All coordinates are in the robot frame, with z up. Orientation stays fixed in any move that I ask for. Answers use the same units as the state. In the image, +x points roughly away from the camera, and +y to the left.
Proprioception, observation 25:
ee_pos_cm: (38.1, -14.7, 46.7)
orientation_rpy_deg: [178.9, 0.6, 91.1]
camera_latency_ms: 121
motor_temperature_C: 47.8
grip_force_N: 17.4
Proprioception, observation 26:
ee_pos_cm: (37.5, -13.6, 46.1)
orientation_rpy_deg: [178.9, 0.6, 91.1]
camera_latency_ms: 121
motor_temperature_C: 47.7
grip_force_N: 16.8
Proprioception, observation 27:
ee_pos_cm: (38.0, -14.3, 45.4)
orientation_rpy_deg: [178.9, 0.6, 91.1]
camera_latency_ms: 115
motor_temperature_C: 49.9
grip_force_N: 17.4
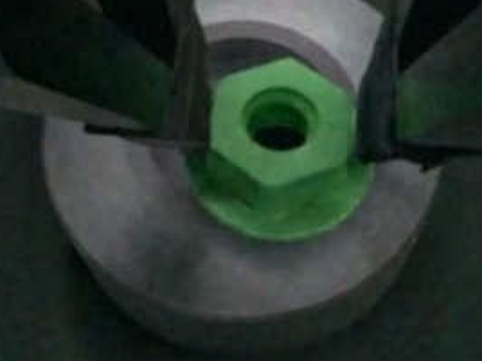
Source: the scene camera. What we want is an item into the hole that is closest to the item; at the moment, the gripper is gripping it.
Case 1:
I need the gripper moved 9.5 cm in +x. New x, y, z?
(47.5, -14.3, 45.4)
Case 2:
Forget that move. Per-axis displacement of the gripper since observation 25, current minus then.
(-0.1, 0.4, -1.3)
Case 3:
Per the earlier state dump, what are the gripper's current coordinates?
(38.0, -14.3, 45.4)
